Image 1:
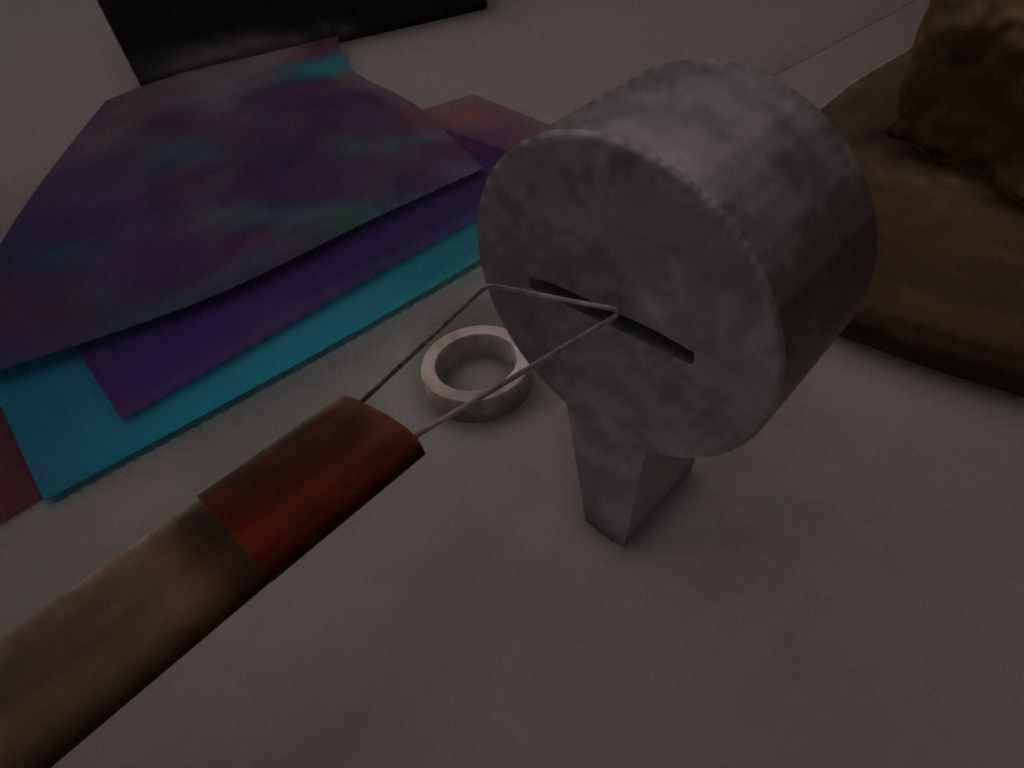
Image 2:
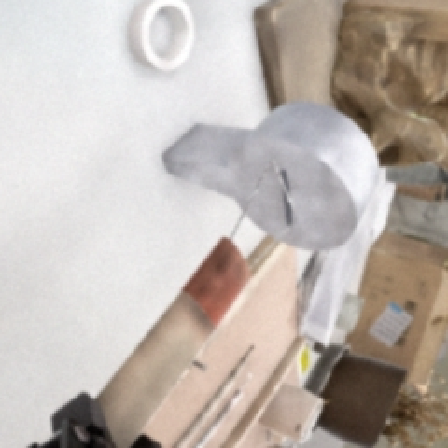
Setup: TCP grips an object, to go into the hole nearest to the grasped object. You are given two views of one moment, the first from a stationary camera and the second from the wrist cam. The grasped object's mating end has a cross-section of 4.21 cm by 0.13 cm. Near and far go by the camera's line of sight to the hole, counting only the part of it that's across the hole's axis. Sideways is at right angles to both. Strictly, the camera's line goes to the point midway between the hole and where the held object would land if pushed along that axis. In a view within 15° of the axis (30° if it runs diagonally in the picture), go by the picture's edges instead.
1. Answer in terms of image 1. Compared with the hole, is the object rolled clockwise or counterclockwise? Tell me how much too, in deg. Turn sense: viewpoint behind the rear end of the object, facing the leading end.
14 deg counterclockwise
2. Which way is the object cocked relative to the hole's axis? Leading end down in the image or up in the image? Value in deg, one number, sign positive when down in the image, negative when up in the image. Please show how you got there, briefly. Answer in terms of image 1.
Leading end at (550, 294)
50 mm back along its center line: (380, 427)
If it were straight, that would be at (378, 426)
The difference has a component of 2.0 px down in the image
At about 5.29 px/mm, that's 2.0 / 5.29 = 0.4 mm
Its rear end leans asin(0.4 / 50) = 0° that way
Final answer: 0
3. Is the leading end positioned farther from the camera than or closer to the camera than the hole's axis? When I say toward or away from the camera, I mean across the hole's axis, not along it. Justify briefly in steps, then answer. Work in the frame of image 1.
Image 1: leading end at (550, 294), hole at (604, 315)
Image 2: leading end at (286, 189), hole at (287, 200)
Let g be the gap along the axis, d the offset away from image 1's camera, and s the offset downward in image 1
s ≈ -11.1 mm
In image 1 it looks 6.2 mm out along the axis: 0.79 g + 0.62 d + 0.03 s = 6.2
In image 2 it looks -3.8 mm across the axis (right is positive): -0.98 d - 0.17 s = -3.8
Solving: g = 3.7 mm, d = 5.8 mm
Final answer: Farther
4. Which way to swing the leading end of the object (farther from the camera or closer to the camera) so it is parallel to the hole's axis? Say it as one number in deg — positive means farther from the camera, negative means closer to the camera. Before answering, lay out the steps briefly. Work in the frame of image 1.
If it were straight, the object would be seen about 55° from end-on
It's seen about 54° from end-on
Its rear end leans 55 - 54 = 1° closer to the camera, so its leading end points farther from the camera
Final answer: -1
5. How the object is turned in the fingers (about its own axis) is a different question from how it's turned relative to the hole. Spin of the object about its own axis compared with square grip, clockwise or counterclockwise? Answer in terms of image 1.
Clockwise
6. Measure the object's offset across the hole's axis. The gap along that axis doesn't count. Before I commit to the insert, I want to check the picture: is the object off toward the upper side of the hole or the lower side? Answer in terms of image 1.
It's off toward the upper side in the picture.
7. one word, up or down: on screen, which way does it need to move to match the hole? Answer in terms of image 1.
down
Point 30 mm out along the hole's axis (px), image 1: (512, 392)
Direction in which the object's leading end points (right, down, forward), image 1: [0.67, -0.57, 0.47]
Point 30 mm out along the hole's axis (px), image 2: (260, 238)
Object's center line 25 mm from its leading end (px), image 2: (263, 222)
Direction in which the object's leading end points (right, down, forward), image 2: [0.50, -0.61, 0.62]
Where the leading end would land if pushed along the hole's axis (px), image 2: (289, 185)
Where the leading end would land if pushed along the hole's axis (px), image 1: (561, 286)
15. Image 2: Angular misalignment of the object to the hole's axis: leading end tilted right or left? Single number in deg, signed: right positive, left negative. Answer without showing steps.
0
